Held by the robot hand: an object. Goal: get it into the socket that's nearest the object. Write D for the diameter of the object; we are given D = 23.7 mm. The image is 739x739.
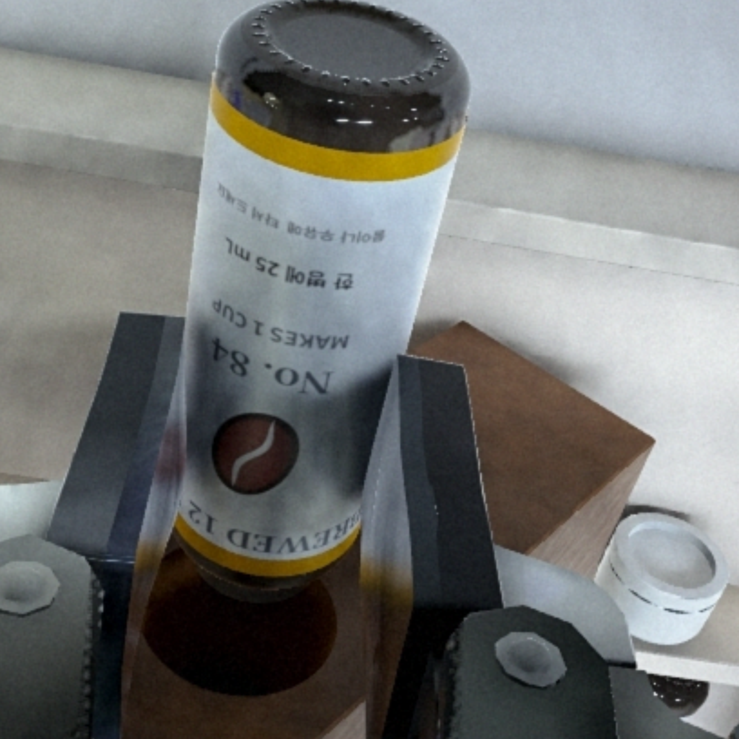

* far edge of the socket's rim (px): (254, 540)
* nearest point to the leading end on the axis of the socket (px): (241, 598)
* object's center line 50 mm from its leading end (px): (317, 217)
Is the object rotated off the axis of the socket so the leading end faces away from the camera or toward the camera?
away
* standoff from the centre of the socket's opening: 2.4 mm
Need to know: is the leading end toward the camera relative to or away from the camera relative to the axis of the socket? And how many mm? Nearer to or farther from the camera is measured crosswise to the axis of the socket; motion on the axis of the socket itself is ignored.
away, 7.9 mm
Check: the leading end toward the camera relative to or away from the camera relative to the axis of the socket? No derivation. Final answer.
away
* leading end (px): (255, 552)
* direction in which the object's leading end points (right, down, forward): [-0.15, 0.77, 0.62]
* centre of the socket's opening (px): (238, 611)
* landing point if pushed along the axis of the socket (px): (252, 565)
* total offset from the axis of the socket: 7.9 mm
